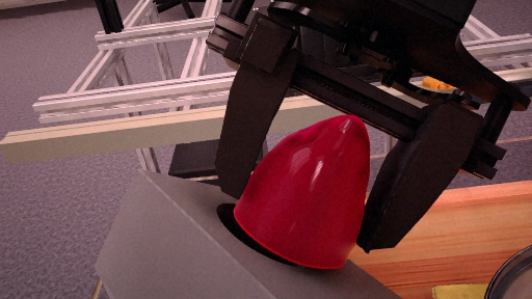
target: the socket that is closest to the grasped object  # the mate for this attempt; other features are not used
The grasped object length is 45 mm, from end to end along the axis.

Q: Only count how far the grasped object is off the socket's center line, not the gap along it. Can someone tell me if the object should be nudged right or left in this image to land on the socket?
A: It should be nudged left.
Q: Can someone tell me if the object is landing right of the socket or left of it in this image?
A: It's landing right of it.
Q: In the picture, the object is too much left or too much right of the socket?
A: Too much right
